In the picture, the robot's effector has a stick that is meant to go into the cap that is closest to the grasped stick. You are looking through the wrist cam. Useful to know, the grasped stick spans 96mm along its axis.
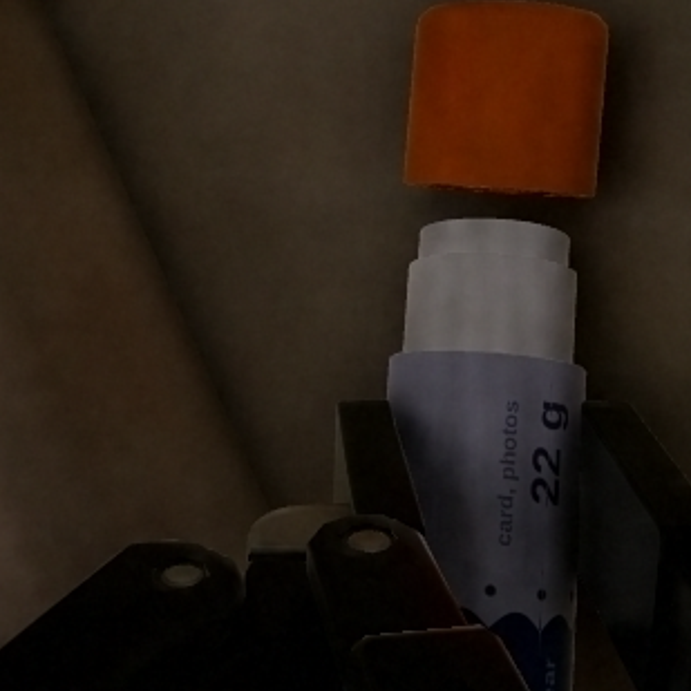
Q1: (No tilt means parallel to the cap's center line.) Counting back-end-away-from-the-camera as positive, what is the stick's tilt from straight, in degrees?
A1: -14 degrees
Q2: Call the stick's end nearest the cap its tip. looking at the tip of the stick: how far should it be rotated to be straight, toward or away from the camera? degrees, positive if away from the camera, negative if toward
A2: -14°
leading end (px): (494, 236)
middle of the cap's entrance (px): (497, 190)
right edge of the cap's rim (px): (584, 196)
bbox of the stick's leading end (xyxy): [420, 218, 568, 253]
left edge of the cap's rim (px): (413, 184)
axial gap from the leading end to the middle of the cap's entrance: 6.6 mm
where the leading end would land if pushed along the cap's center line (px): (497, 190)
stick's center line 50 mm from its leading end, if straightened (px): (464, 585)
